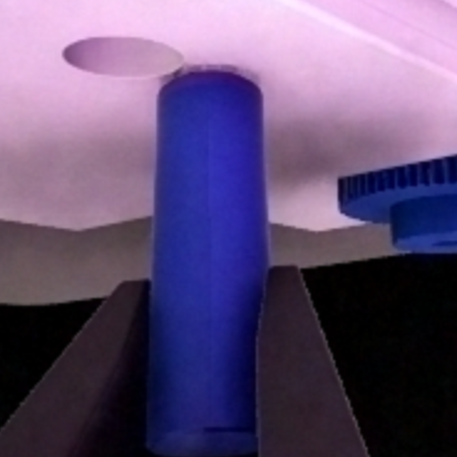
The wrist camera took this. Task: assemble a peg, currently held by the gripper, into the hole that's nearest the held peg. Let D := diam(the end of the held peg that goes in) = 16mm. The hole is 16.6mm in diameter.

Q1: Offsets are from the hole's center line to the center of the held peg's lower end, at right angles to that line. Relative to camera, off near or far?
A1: Far

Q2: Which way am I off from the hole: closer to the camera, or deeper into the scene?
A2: Deeper into the scene.

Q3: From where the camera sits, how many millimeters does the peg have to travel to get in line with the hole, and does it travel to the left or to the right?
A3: 13 mm, to the left

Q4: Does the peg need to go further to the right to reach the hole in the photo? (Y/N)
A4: N

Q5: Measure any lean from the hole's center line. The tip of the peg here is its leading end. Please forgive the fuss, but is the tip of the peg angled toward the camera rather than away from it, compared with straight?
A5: No

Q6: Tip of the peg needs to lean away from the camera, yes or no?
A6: No
